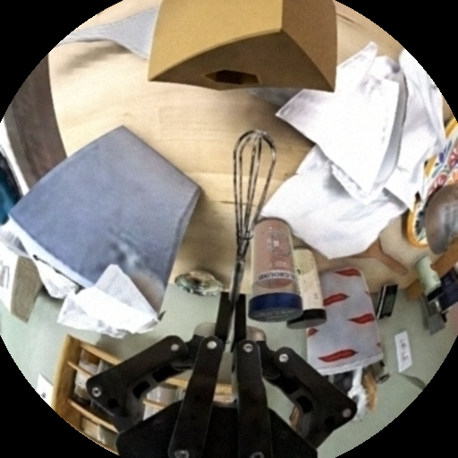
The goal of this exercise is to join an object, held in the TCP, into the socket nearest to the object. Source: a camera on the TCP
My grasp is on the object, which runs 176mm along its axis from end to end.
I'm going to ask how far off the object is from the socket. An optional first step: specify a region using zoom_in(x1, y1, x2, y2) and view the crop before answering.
zoom_in(130, 0, 410, 280)
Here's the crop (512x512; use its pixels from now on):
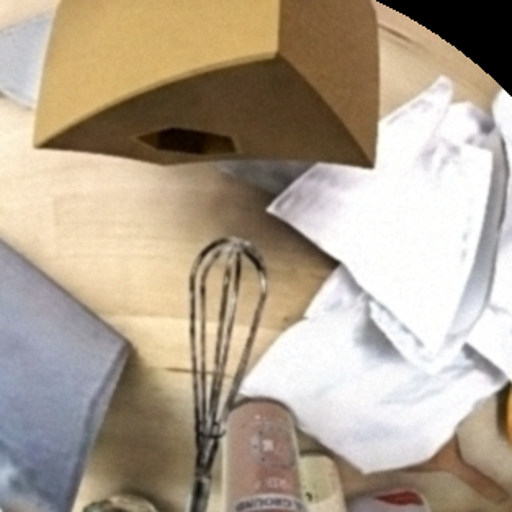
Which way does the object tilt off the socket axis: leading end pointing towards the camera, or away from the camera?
away
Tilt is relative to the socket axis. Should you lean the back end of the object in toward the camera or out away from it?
away
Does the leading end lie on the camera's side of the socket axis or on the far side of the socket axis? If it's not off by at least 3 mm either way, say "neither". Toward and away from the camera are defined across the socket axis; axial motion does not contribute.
neither
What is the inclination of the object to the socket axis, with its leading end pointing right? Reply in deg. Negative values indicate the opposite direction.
0
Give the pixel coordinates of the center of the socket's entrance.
(188, 142)
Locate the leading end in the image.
(236, 238)
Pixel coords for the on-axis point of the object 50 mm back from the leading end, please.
(208, 433)
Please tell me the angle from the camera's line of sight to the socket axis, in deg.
74°
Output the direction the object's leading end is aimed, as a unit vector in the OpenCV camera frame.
[0.10, -0.87, -0.49]
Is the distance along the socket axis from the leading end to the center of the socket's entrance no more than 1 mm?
no
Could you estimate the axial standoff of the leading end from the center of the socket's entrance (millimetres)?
21.2 mm
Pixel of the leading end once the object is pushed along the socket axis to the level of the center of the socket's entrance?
(247, 149)
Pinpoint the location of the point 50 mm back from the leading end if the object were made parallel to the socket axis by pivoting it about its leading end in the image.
(209, 427)
